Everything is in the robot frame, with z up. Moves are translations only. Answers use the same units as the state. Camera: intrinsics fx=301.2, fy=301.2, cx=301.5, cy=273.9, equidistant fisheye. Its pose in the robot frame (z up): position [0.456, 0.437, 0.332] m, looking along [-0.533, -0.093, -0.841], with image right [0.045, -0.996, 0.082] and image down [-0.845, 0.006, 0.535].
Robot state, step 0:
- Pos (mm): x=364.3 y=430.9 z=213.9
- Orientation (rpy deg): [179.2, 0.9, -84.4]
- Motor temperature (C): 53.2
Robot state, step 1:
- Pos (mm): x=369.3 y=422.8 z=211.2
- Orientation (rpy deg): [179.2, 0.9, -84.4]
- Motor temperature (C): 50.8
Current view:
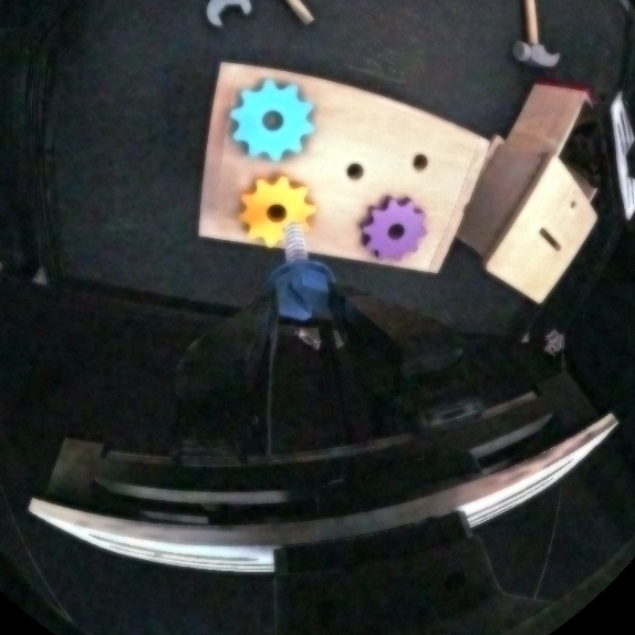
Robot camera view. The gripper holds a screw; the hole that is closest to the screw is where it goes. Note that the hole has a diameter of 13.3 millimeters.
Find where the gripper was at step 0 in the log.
x=364.3 y=430.9 z=213.9
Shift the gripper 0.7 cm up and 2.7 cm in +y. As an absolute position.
x=369.3 y=449.8 z=218.2
